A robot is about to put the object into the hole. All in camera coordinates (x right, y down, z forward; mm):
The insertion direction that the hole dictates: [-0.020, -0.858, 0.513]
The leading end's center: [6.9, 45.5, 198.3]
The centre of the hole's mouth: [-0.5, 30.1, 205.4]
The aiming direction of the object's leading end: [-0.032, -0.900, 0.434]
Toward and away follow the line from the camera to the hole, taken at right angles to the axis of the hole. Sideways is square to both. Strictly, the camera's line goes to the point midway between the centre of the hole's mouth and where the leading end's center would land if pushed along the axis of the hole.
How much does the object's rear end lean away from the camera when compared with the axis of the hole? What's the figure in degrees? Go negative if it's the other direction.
5

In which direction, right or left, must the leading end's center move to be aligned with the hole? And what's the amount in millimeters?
Left, 6.9 mm

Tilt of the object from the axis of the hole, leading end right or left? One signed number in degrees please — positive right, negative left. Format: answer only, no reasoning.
-1

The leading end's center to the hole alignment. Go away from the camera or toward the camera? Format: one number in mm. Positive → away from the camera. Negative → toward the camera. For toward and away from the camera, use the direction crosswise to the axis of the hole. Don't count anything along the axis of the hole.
-2.1
